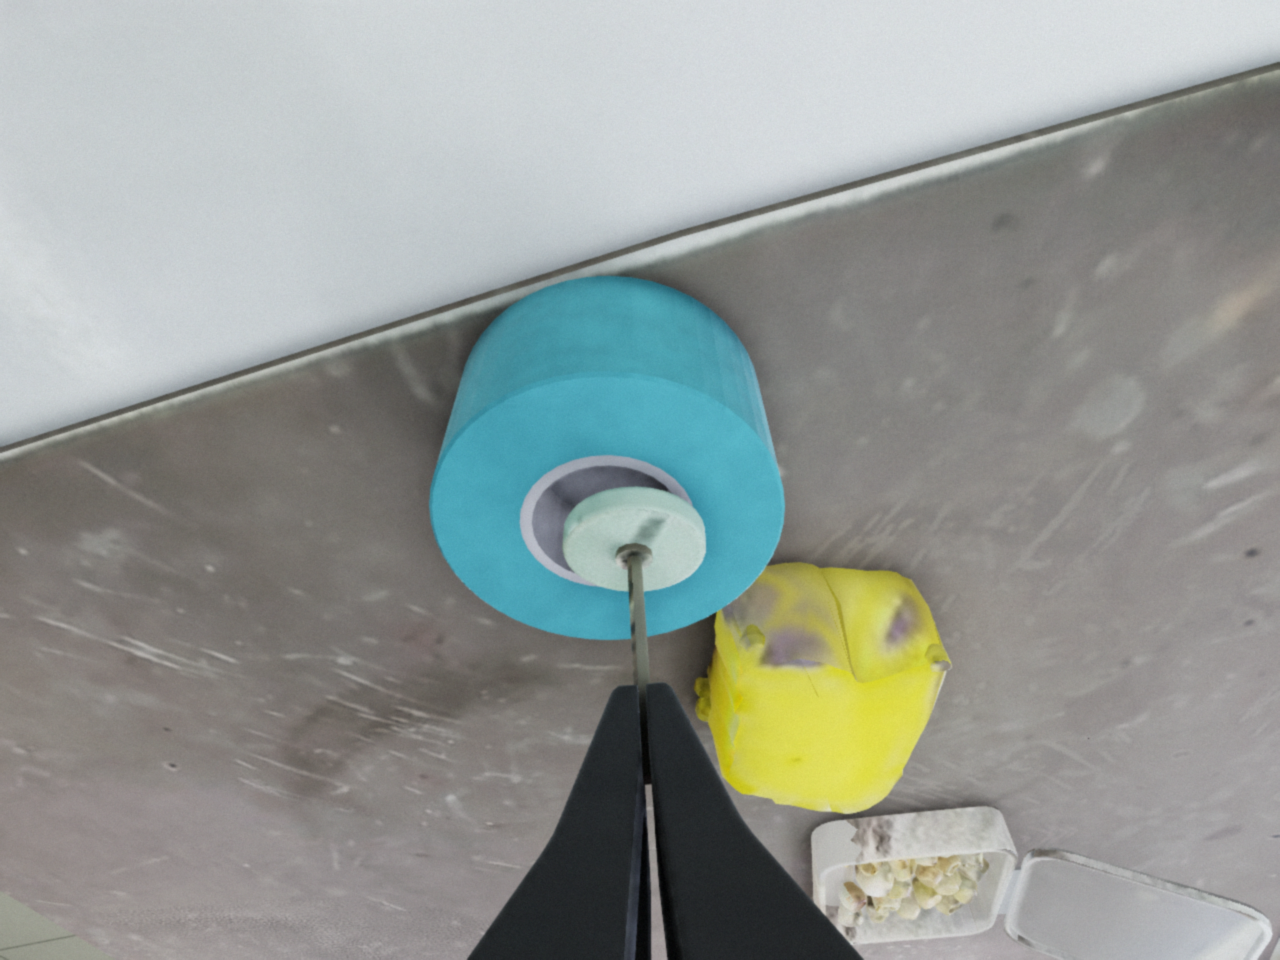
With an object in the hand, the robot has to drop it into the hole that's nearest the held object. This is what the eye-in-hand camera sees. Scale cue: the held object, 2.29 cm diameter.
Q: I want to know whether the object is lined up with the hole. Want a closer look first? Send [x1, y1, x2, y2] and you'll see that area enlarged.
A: [440, 390, 790, 740]
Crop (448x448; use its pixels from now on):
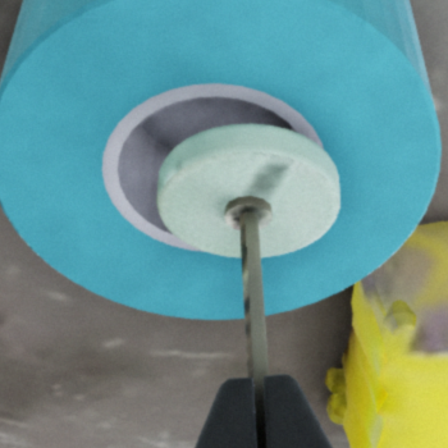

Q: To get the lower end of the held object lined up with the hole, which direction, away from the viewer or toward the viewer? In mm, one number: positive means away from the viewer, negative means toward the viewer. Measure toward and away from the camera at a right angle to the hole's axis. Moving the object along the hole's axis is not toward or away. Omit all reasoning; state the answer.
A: 1.5

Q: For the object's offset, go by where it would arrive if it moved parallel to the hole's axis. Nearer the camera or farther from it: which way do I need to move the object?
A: Farther from it.

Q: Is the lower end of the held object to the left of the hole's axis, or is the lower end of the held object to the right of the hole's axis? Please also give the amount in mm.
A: 4.3 mm right

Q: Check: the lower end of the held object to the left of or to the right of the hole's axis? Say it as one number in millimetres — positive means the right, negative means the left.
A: 4.3

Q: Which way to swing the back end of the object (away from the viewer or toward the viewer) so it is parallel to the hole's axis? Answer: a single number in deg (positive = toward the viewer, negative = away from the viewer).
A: 10.7

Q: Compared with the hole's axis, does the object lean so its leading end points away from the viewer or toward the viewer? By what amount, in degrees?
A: 10.7° toward
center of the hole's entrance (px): (215, 173)
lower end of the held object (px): (248, 179)
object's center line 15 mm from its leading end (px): (248, 280)
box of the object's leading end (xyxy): [158, 121, 338, 230]
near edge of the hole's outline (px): (214, 96)
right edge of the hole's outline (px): (312, 173)
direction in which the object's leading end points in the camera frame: [0.00, -0.76, 0.65]
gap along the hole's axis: 2.8 mm
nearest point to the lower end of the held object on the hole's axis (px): (214, 188)
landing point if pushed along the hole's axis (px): (248, 164)
